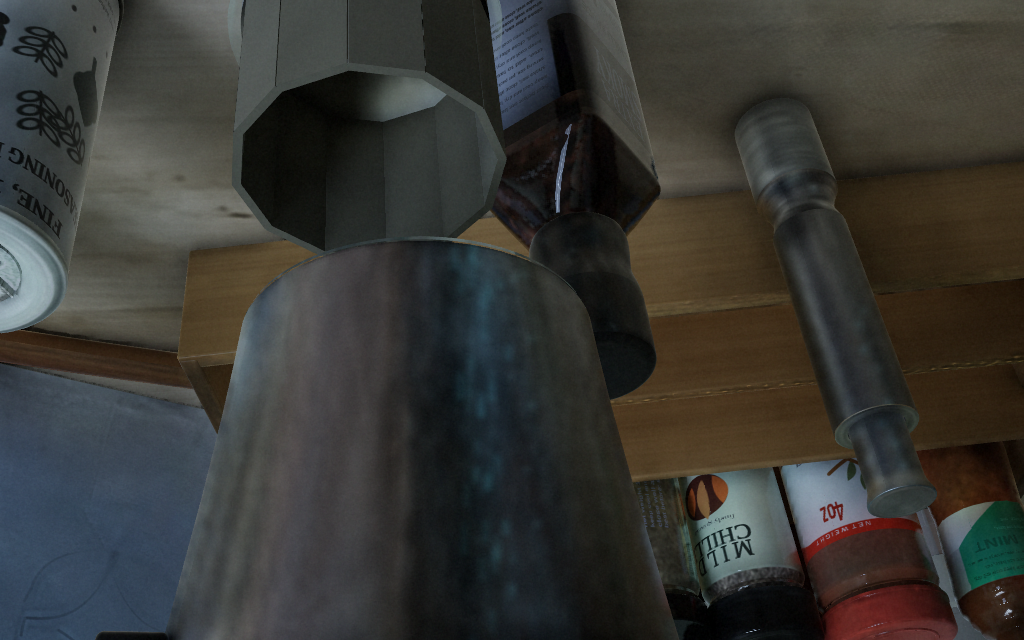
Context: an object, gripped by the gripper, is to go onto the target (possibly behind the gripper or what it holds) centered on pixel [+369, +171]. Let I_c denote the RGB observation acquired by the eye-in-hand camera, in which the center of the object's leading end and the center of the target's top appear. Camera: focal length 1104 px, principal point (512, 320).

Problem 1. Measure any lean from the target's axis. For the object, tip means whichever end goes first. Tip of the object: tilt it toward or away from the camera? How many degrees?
Away, 5°

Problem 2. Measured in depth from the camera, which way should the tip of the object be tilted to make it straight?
Away from the camera

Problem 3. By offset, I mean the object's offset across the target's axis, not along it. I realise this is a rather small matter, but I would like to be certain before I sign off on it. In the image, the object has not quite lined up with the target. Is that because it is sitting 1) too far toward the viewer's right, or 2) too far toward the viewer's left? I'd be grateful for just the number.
1

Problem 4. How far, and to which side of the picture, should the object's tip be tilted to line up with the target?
2° to the left

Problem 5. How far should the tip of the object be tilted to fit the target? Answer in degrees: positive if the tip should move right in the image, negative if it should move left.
-2°

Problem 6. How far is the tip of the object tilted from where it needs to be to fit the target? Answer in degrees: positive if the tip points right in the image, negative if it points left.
+2°
